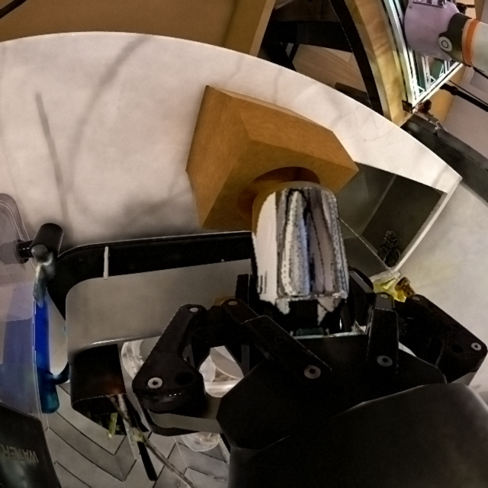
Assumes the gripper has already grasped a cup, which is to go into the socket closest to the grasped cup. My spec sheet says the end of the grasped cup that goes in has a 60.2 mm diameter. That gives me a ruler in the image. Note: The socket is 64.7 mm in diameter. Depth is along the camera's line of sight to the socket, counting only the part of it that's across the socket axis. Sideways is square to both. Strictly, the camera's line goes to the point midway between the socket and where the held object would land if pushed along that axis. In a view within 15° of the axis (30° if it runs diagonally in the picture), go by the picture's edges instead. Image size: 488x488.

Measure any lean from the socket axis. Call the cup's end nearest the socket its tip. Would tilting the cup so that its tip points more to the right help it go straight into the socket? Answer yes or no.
no
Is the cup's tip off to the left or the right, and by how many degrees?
The right, 16°
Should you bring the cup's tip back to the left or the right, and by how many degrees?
The left, 16°
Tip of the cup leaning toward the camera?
Yes
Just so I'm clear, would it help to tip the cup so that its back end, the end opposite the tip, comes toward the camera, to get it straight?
Yes
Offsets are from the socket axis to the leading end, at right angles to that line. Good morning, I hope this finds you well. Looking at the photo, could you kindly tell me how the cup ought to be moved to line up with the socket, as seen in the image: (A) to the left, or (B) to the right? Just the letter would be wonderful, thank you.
A
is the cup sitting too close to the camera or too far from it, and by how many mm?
too close to the camera, 5.3 mm
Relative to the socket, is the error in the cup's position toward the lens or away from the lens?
Toward the lens
